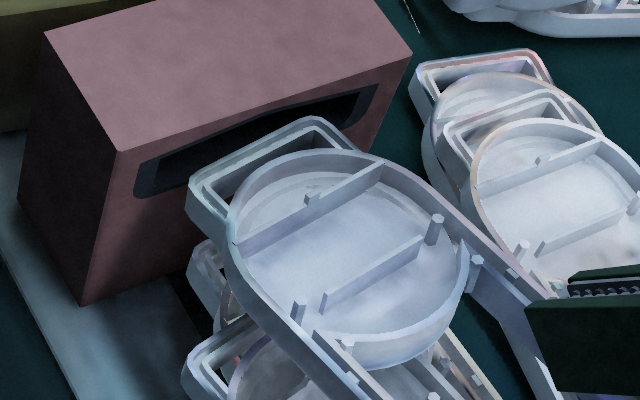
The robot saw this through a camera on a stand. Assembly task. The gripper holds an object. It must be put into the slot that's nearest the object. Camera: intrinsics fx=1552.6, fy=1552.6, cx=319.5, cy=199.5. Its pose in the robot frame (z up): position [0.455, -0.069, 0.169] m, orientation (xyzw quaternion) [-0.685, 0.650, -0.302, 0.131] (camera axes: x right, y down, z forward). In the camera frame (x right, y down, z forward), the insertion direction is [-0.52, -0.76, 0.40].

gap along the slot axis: 5.0 mm
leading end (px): [247, 157]
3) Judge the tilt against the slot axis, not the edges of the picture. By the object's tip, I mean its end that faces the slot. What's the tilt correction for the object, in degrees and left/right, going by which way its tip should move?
11° right
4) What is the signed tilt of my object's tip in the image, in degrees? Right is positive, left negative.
-11°
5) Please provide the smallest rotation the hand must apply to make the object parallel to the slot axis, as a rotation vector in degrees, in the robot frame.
[4, -6, -8]
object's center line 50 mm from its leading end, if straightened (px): [344, 302]
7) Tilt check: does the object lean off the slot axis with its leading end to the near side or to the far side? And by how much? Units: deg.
far side, 2°
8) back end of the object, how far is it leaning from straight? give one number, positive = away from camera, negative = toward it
-2°
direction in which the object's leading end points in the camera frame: [-0.66, -0.63, 0.42]
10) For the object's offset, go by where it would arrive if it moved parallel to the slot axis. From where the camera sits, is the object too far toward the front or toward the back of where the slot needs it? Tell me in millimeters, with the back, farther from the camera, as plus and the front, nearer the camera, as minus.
-4.0 mm
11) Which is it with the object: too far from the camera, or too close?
Too close to the camera, 4.0 mm.
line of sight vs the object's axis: 62°
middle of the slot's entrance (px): [259, 136]
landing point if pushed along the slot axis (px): [238, 143]
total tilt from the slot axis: 11°
